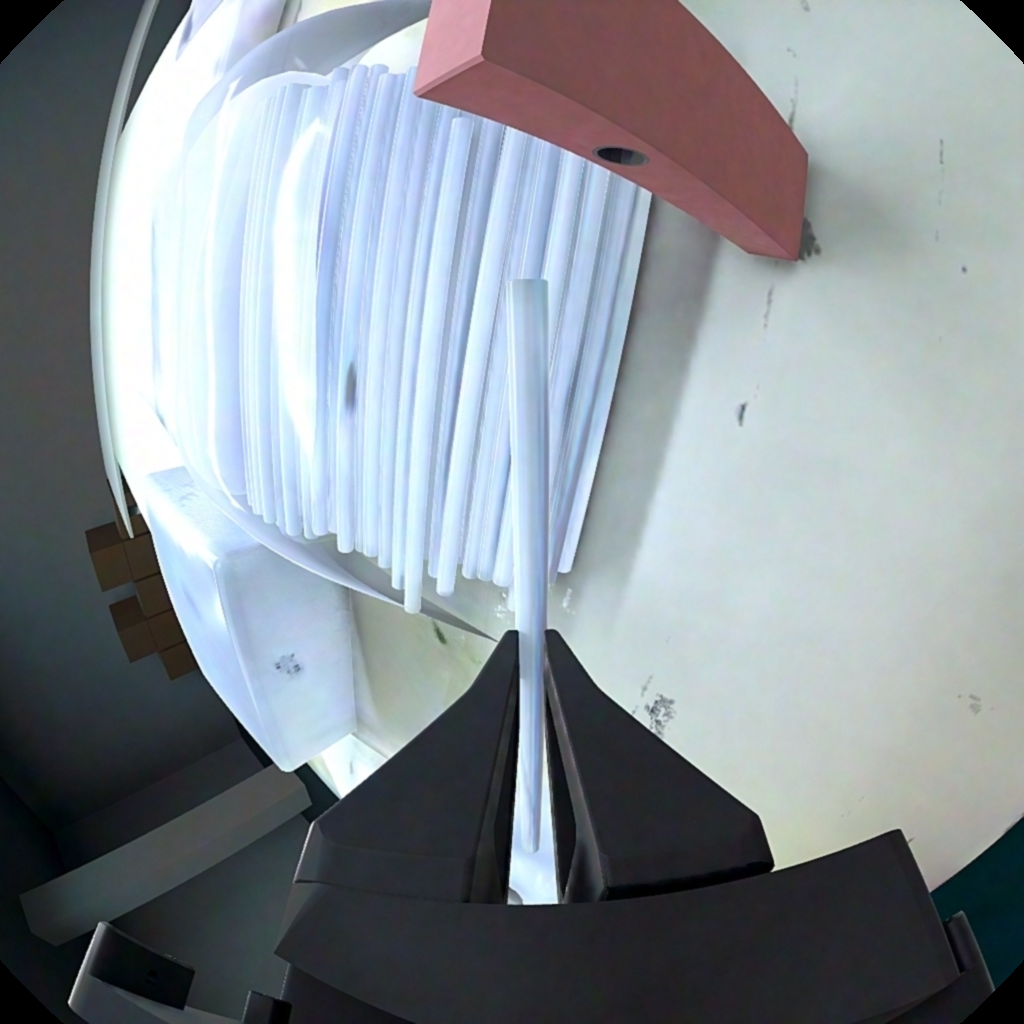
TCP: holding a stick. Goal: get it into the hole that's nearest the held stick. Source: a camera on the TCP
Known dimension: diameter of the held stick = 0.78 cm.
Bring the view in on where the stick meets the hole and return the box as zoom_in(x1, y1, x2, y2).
zoom_in(240, 0, 660, 420)
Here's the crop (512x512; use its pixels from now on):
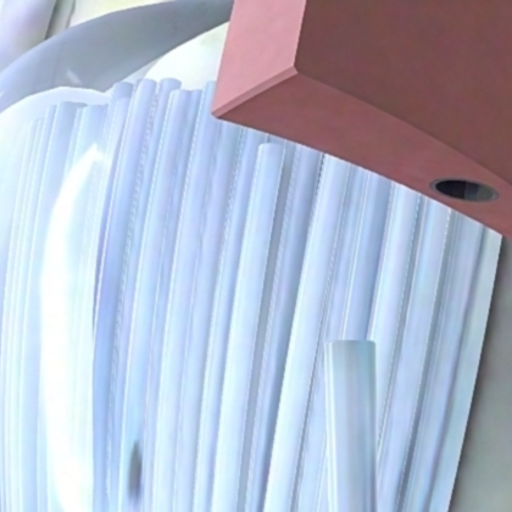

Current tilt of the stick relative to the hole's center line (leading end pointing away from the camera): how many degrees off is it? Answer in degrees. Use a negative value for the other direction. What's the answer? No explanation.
-1.4

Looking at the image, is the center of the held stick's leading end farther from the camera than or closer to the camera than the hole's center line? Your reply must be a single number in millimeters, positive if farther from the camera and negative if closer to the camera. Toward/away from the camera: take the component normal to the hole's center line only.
-2.0

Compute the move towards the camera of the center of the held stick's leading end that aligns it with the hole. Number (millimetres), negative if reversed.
-2.0

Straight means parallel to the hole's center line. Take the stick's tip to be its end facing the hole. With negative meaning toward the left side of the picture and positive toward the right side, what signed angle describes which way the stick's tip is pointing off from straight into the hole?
-8.3°
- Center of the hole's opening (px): [464, 190]
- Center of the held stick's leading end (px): [350, 341]
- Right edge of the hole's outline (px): [493, 196]
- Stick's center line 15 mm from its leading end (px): [352, 437]
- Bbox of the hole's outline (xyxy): [435, 179, 493, 200]
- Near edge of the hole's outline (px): [467, 181]
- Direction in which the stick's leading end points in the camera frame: [-0.03, -0.90, -0.43]
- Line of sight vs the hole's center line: 69.9°
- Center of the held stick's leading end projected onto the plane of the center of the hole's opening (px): [373, 173]
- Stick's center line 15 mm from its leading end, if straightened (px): [337, 436]
